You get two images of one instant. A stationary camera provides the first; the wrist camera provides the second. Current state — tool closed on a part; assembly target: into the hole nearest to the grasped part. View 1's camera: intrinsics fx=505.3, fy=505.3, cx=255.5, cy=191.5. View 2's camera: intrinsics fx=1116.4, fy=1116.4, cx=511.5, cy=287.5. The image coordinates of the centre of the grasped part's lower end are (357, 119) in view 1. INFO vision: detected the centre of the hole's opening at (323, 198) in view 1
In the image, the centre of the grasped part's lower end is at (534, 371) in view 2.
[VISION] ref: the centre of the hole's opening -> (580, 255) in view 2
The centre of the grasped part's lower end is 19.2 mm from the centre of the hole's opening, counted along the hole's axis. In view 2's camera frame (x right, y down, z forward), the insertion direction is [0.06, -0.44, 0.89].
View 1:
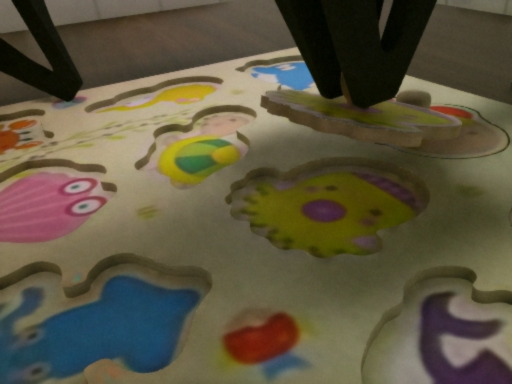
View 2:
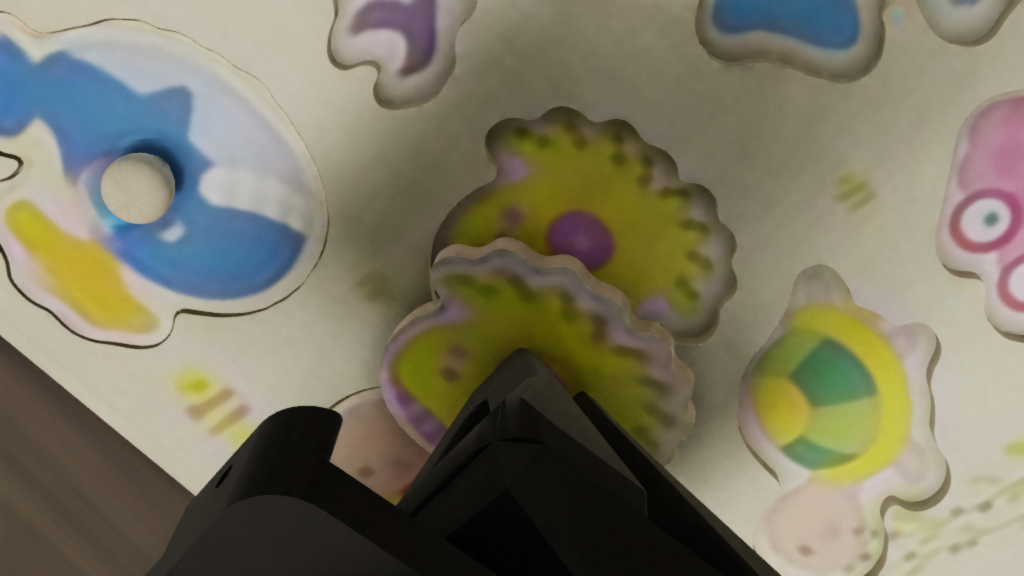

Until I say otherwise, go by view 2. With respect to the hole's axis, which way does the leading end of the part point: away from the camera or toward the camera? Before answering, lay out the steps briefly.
Leading end at (534, 371)
10 mm back along its center line: (523, 408)
If it were straight, that would be at (532, 400)
The difference has a component of 9.7 px away from the camera
At about 4.76 px/mm, that's 9.7 / 4.76 = 2.0 mm
Its tail end leans asin(2.0 / 10) = 12° that way, so its leading end points toward the camera
=> toward
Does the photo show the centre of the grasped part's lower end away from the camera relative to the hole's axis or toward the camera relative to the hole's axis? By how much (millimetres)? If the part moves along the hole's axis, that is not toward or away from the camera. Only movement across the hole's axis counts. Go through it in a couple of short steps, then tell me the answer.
View 2: leading end at (534, 371), hole at (580, 255)
View 1: leading end at (357, 119), hole at (323, 198)
Let g be the gap along the axis, d the offset away from view 2's camera, and s the offset to the right in view 2
s ≈ -7.9 mm
In view 2 it looks 21.5 mm out along the axis: 0.42 g + 0.91 d + 0.04 s = 21.5
In view 1 it looks 23.3 mm out along the axis: 0.87 g + 0.48 d + 0.09 s = 23.3
Solving: g = 19.3 mm, d = 15.1 mm
=> 15.1 mm away
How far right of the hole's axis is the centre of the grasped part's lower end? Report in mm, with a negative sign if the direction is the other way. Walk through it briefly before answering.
Leading end at (534, 371), hole at (580, 255)
Gap along the axis ≈ 19.2 mm
Pushed straight in, it lands at (538, 322)
Its miss has a component of 39.9 px left
Scale that way ≈ 5.06 px/mm
Offset = 39.9 / 5.06 = 7.9 mm
=> -7.9
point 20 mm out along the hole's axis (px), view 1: (321, 135)
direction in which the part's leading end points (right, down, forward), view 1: [-0.12, 0.94, 0.33]
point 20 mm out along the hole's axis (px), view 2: (580, 302)
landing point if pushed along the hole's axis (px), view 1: (356, 176)
